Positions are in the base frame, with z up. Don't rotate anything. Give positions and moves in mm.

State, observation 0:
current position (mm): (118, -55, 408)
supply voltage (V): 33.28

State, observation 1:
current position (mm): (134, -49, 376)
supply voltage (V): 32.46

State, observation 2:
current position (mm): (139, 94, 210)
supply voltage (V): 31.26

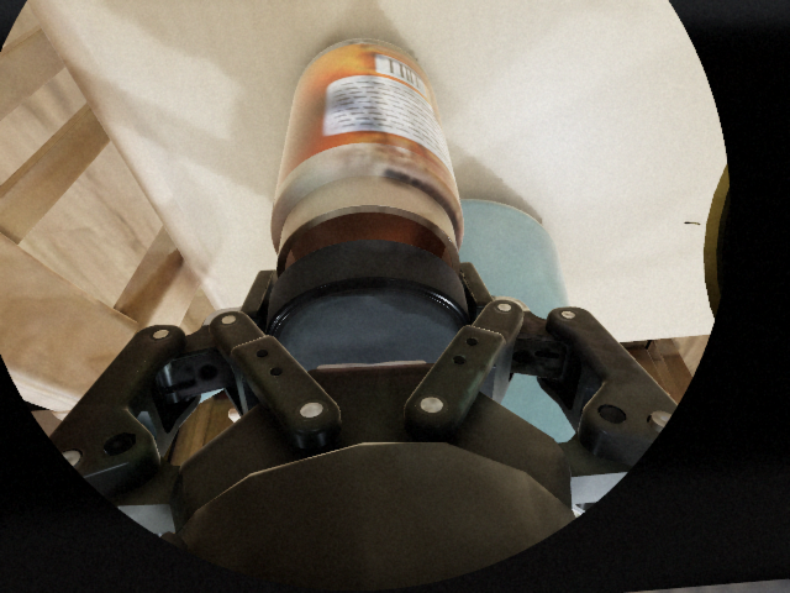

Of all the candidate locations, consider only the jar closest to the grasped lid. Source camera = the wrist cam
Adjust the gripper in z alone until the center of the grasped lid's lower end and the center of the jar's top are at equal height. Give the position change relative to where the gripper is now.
(0, 0, -3)
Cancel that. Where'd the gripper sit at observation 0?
(118, -55, 408)
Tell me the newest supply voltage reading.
31.26 V
